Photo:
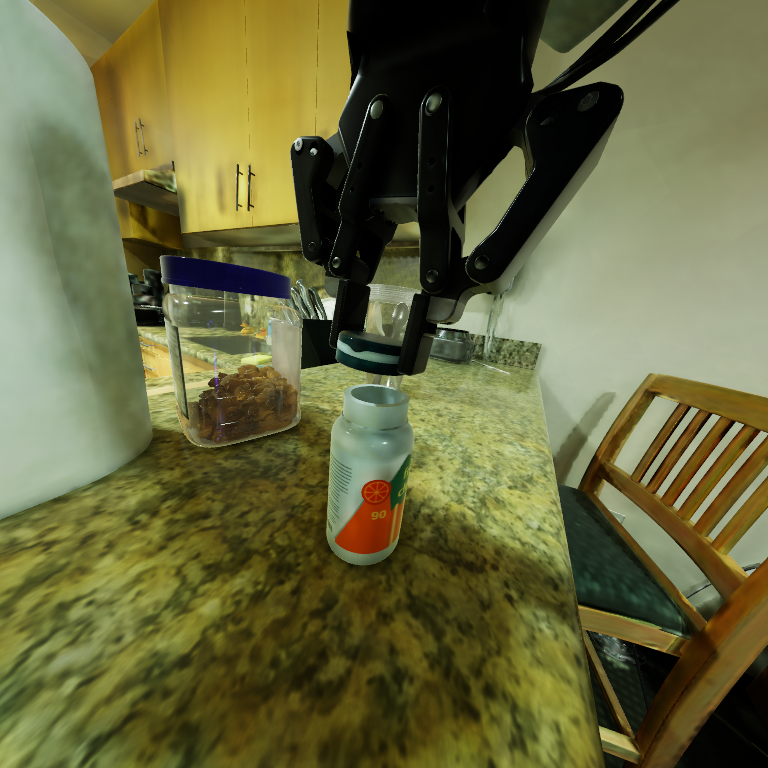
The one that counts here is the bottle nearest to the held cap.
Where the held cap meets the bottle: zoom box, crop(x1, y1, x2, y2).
crop(300, 310, 460, 470)
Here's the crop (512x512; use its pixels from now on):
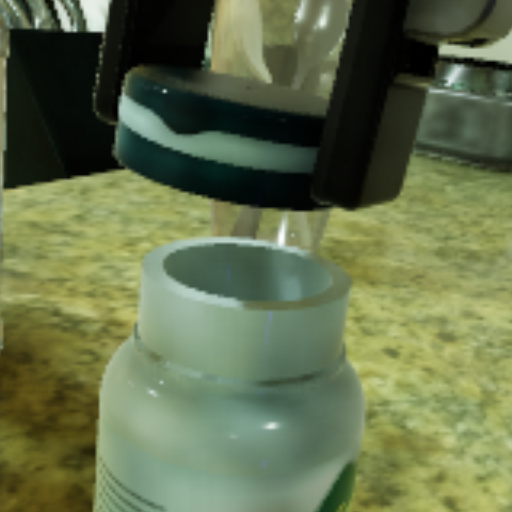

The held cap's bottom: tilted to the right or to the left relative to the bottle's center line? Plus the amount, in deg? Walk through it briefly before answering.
Bottom at (232,173)
10 mm back along its center line: (243,115)
If it were straight, that would be at (238,115)
The difference has a component of 5.0 px to the right
At about 5.98 px/mm, that's 5.0 / 5.98 = 0.8 mm
Its tail end leans asin(0.8 / 10) = 5° that way, so its bottom points to the left
Final answer: left, 5 deg

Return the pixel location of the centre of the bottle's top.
(247,268)

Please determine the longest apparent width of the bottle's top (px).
212 px

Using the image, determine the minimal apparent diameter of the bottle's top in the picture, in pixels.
70 px

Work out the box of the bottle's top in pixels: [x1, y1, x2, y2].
[141, 236, 352, 309]

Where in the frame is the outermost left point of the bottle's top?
(142,257)

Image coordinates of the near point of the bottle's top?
(245,308)

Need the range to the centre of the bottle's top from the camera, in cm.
14.1 cm

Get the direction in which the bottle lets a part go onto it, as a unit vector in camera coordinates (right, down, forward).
[-0.12, 0.95, 0.29]

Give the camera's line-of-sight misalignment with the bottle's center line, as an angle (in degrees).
71 deg

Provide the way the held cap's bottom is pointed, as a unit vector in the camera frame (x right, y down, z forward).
[-0.20, 0.94, 0.29]

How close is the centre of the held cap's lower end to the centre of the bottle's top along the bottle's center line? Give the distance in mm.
18.1 mm
